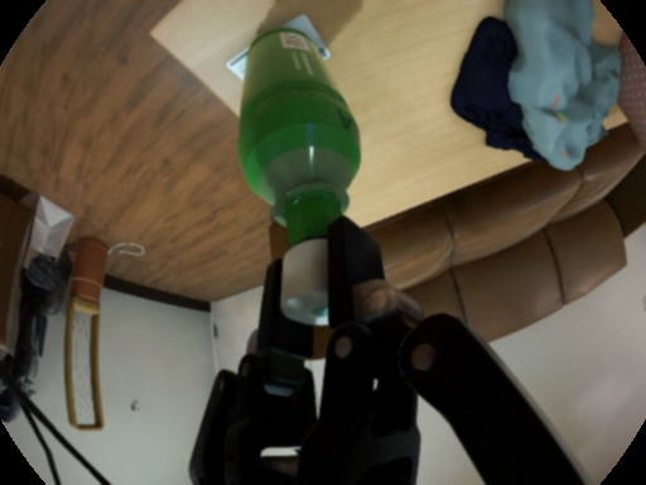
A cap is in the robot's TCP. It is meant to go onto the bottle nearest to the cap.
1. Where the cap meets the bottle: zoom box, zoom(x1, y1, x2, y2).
zoom(250, 220, 380, 350)
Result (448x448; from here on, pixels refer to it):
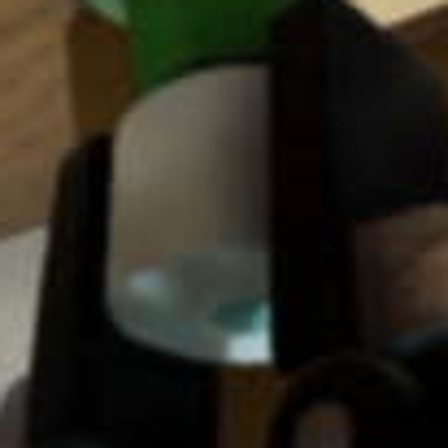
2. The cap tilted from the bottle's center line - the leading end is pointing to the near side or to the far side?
far side
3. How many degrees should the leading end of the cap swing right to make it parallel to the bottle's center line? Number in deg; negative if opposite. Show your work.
Leading end at (249, 145)
20 mm back along its center line: (256, 310)
If it were straight, that would be at (284, 318)
The difference has a component of 25.5 px left
At about 9.78 px/mm, that's 25.5 / 9.78 = 2.6 mm
Its rear end leans asin(2.6 / 20) = 7° that way, so its leading end points right
Answer: -7
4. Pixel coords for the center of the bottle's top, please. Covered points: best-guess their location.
(240, 98)
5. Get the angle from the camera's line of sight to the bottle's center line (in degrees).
65°
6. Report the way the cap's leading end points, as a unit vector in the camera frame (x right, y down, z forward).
[-0.04, -0.78, 0.62]
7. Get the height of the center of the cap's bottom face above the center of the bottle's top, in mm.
6.1 mm
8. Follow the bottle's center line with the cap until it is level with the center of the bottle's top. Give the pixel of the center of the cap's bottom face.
(239, 97)
